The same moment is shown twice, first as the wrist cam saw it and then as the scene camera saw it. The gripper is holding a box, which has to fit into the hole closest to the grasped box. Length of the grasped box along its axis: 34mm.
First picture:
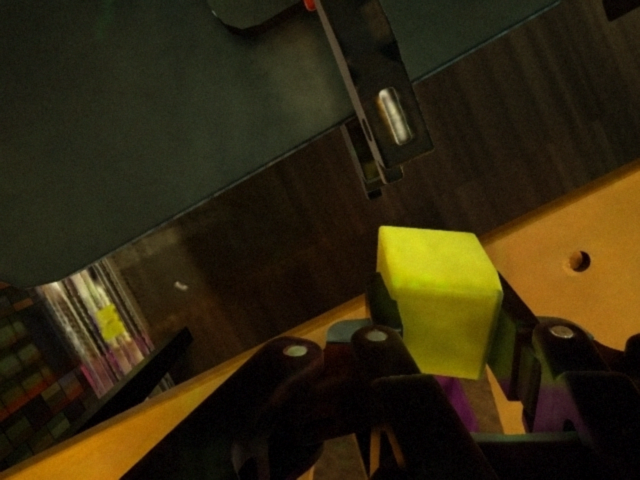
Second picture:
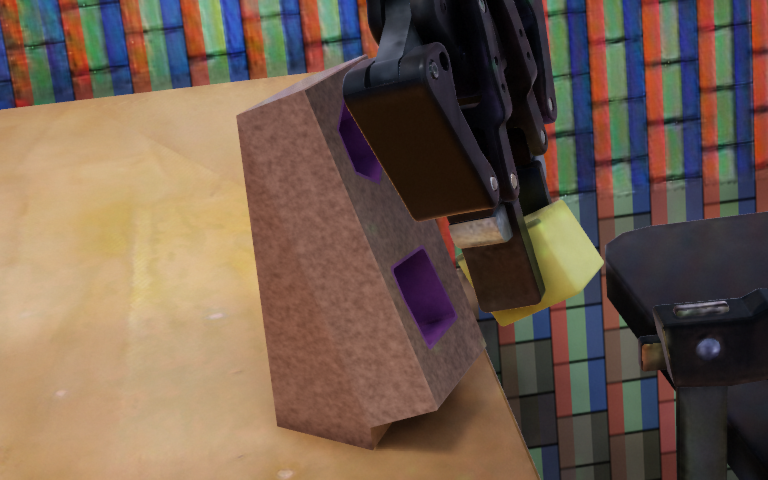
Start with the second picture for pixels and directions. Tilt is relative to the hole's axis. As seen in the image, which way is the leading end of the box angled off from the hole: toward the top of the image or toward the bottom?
bottom
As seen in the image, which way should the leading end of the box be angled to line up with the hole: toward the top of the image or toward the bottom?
top
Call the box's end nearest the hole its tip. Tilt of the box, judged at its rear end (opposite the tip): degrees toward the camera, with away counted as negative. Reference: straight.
3°
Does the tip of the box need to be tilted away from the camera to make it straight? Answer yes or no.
no
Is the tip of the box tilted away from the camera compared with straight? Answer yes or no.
yes
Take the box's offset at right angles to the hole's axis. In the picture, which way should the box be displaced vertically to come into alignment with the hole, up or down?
Up
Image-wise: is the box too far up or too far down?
Too far down
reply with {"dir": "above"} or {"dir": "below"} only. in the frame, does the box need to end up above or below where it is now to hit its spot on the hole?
{"dir": "above"}
